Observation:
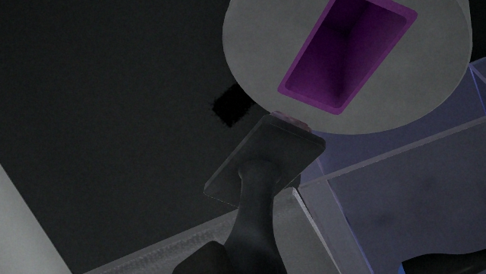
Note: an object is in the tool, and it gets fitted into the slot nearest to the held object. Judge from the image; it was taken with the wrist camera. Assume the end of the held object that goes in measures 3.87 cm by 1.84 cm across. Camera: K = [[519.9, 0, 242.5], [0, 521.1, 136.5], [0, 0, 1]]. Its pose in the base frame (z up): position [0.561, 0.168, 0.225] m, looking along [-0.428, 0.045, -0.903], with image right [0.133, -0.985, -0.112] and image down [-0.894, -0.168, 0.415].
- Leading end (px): (262, 149)
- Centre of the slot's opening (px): (340, 56)
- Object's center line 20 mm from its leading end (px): (255, 208)
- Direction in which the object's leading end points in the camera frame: [0.12, -0.75, 0.65]
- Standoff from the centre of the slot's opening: 23.6 mm
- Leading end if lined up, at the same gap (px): (332, 118)

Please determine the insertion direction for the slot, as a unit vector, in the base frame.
[0.44, -0.04, -0.90]

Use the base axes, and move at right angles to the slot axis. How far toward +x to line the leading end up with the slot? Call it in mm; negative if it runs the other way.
16.7

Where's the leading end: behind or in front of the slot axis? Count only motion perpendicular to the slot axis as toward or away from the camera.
Behind

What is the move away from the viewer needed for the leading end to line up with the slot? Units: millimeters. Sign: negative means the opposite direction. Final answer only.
-18.3

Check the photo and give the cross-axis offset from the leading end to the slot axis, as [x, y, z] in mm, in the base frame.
[16.7, -16.2, 9.0]

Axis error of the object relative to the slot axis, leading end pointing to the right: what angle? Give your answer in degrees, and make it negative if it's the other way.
-4.9

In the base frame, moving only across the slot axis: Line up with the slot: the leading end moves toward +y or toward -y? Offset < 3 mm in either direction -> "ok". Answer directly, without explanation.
-y

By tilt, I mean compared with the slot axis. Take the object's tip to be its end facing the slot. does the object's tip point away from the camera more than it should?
yes

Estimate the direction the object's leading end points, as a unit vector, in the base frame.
[0.41, 0.04, -0.91]

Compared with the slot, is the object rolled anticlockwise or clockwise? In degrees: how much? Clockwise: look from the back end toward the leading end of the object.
8.4 degrees clockwise

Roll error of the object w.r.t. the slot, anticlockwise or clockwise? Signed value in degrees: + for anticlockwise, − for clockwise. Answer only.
-8.4
